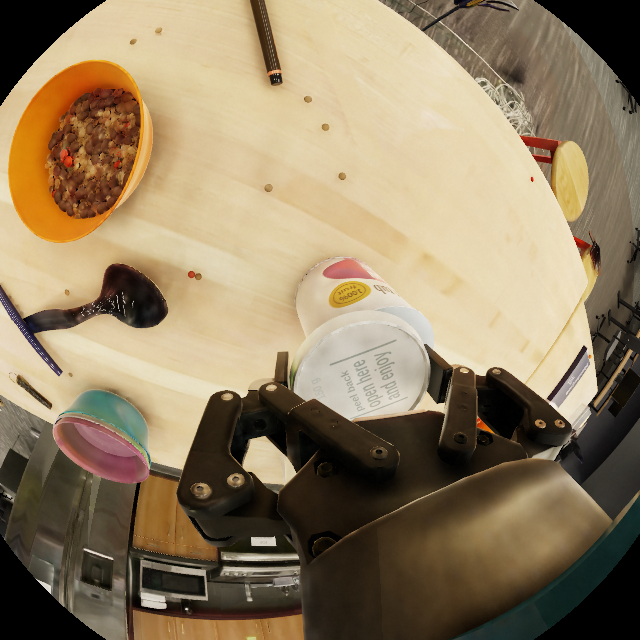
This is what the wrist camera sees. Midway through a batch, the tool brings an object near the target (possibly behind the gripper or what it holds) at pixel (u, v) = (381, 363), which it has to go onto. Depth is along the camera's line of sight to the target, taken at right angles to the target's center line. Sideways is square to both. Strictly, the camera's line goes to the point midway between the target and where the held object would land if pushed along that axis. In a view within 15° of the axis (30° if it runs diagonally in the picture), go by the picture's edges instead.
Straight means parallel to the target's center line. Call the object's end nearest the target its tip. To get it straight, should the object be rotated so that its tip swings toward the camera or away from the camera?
Toward the camera
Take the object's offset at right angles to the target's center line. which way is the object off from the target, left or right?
left
